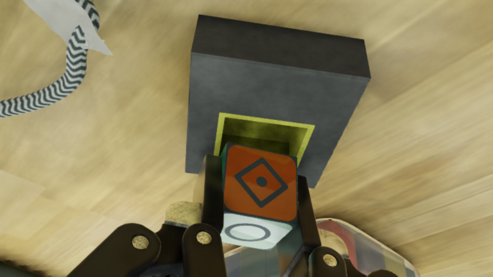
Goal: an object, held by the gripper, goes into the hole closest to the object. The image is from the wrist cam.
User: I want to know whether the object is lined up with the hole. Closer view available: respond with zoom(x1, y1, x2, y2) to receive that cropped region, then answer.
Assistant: zoom(170, 80, 360, 270)
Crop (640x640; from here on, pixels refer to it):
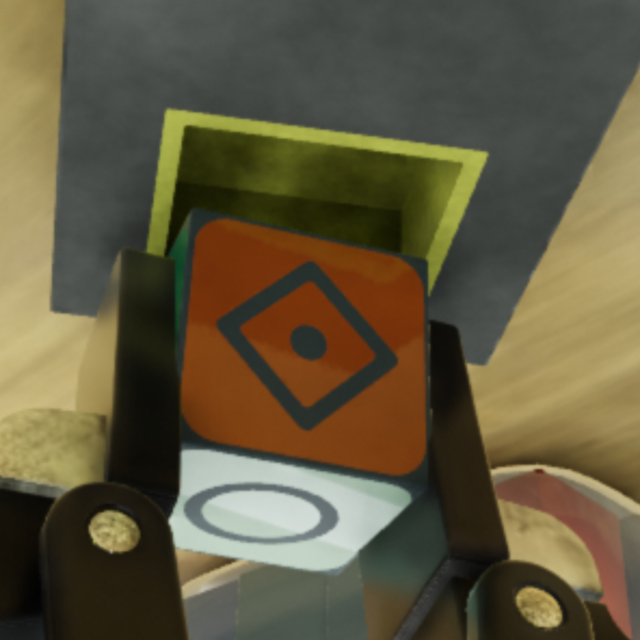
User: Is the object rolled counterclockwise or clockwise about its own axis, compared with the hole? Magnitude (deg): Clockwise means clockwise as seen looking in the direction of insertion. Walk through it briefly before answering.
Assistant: Across its leading end, its midline runs from (160, 268) to (383, 316)
Matched to the hole, that would run from (156, 278) to (388, 306)
So it's rolled about 10° clockwise
So: Clockwise, 10°
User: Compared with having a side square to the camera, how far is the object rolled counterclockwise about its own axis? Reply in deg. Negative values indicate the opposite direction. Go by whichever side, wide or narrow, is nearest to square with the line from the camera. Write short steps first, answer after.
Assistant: Across its leading end, its midline runs from (160, 268) to (383, 316)
Square to the camera, that would run from (156, 286) to (391, 299)
So it's rolled about 17° clockwise
So: -17
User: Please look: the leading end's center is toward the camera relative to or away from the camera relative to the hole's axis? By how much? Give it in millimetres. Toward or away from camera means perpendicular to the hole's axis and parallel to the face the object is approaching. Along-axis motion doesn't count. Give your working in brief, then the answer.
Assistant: Leading end at (273, 292), hole at (302, 228)
Gap along the axis ≈ 3.9 mm
Pushed straight in, it lands at (275, 267)
Its miss has a component of 40.7 px away from the camera
Scale that way ≈ 4.81 px/mm
Offset = 40.7 / 4.81 = 8.5 mm
So: Away, 8.5 mm
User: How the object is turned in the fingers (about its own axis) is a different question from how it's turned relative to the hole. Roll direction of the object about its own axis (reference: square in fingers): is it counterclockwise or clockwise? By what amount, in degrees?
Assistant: Counterclockwise, 1°
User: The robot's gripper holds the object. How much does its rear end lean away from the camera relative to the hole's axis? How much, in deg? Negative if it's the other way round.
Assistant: 3
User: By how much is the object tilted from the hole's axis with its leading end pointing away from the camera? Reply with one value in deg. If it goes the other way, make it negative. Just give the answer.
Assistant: -3
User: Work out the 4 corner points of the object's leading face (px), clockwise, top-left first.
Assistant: (192, 205), (429, 258), (342, 366), (132, 323)
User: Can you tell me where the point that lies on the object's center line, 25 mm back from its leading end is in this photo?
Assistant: (263, 480)
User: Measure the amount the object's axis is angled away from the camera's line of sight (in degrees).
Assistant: 59°
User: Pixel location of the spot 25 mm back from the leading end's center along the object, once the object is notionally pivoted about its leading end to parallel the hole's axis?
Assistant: (263, 474)
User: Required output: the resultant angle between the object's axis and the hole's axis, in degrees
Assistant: 3°
